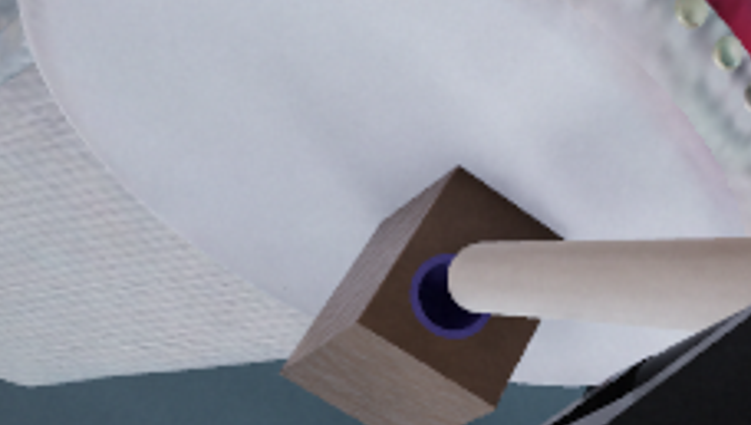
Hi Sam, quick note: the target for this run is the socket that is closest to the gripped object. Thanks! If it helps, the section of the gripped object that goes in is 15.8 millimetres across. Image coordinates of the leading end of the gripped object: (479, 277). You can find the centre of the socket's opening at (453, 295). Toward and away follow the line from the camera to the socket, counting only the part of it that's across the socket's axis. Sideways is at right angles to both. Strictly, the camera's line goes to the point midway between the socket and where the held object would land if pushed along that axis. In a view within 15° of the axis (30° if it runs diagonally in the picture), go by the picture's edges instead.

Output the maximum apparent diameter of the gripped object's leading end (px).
69 px

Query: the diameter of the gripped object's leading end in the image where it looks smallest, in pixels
63 px

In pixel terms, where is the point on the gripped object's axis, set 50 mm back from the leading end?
(573, 280)

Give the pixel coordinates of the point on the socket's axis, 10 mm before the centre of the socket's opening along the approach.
(472, 283)

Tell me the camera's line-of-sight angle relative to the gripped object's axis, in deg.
20.9°

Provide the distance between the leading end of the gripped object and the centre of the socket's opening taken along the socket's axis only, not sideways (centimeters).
1.81 cm

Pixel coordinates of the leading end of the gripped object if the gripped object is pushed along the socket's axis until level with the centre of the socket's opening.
(442, 299)

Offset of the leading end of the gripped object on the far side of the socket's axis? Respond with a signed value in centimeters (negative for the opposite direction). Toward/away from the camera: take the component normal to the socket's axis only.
-0.27

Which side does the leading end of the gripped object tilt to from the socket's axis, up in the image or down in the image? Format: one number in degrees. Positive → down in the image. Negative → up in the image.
-12.1

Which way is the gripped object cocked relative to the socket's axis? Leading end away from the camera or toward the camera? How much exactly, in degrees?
Away, 14.2°

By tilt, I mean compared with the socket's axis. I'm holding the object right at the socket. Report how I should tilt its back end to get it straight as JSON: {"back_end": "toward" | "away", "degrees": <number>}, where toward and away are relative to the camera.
{"back_end": "away", "degrees": 14.2}
